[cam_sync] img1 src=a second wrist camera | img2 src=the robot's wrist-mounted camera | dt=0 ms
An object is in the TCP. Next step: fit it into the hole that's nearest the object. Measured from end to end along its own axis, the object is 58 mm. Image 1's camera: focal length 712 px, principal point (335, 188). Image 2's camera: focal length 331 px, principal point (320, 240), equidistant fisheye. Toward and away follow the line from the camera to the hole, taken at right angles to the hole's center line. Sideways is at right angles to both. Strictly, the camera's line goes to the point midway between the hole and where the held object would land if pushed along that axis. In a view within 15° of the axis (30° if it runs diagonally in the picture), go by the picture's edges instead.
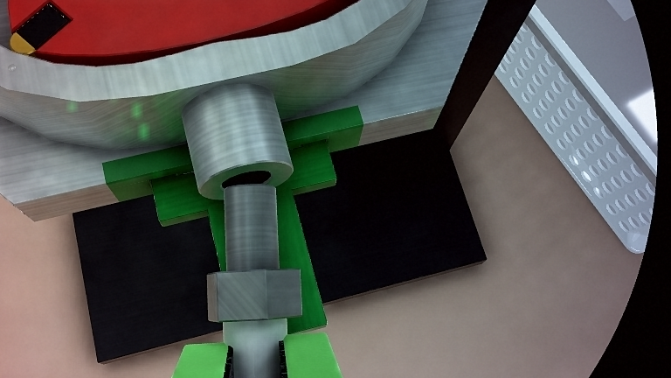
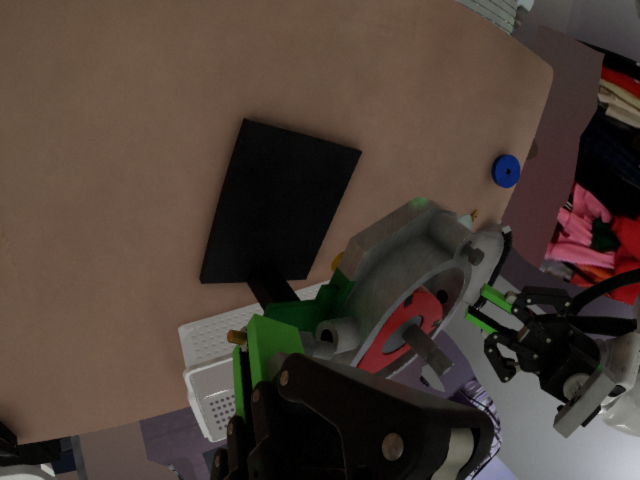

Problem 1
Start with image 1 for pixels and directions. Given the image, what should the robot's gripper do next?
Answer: Swing the object's rear end 12° right and 9° towards the camera, pivoting on its leading end. Move the object 9.0 mm away from the camera. Then slide it straight in.
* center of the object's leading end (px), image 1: (249, 187)
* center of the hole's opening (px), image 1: (246, 181)
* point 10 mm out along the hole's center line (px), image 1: (258, 226)
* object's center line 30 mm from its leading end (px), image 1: (255, 345)
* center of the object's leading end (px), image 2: (328, 351)
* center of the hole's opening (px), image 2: (326, 338)
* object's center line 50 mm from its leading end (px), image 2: (245, 338)
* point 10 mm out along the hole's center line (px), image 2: (312, 340)
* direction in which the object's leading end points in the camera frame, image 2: [0.77, 0.30, 0.57]
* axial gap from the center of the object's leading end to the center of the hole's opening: 4.3 mm
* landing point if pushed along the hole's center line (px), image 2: (335, 349)
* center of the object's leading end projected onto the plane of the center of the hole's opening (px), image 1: (244, 166)
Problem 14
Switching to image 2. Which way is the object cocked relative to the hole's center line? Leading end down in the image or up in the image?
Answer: down
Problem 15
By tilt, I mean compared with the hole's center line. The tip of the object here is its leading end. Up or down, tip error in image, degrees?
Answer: Down 15°
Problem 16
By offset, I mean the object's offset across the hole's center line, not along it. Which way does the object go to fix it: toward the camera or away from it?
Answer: Away from the camera, 5.2 mm.
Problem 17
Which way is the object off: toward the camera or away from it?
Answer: Toward the camera, 5.2 mm.
